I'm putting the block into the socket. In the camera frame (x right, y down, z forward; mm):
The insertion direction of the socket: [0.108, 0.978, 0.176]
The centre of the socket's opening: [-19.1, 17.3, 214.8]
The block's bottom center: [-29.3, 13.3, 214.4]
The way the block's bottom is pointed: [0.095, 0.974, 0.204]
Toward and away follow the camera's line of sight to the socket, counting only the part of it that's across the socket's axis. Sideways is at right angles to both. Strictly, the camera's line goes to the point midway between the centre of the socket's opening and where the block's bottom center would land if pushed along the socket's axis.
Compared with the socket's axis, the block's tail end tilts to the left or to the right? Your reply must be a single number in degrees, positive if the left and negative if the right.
-1

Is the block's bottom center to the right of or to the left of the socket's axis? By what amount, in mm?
9.5 mm left

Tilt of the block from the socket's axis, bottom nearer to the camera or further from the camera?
further

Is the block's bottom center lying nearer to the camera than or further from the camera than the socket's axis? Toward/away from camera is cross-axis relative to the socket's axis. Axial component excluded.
further
